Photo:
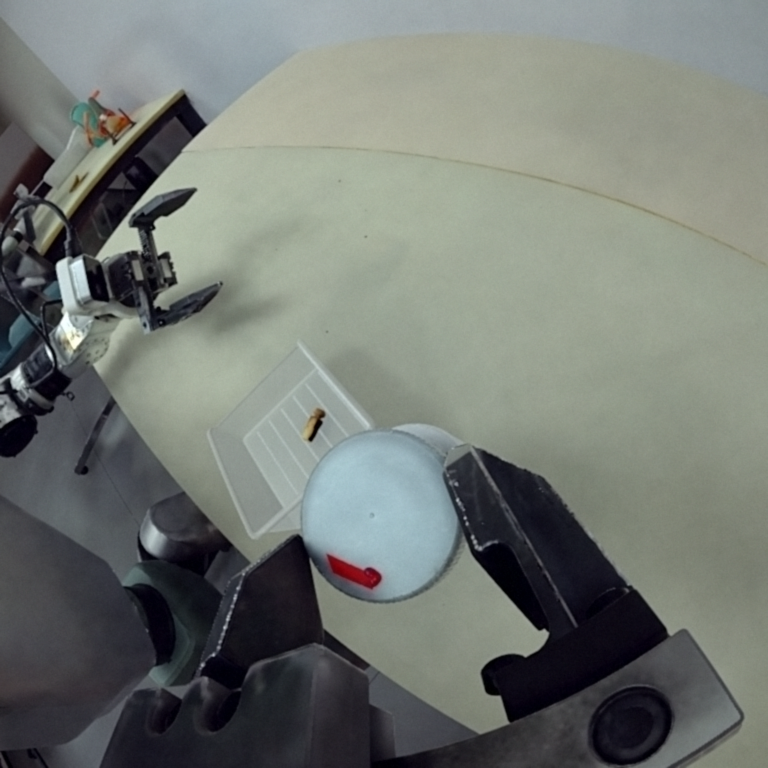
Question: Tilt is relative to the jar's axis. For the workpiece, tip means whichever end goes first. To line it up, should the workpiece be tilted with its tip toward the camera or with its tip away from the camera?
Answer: Tilt it 4° with its tip away from the camera.

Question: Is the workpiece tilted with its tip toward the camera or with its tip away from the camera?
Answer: It's tilted 4° with its tip toward the camera.

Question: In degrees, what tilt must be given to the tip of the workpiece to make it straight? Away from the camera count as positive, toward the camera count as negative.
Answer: +4°

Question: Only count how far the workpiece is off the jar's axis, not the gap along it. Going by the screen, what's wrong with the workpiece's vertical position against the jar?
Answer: It's low

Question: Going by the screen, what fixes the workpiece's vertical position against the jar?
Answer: Bring it higher

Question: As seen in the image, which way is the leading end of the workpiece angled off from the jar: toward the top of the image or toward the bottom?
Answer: top
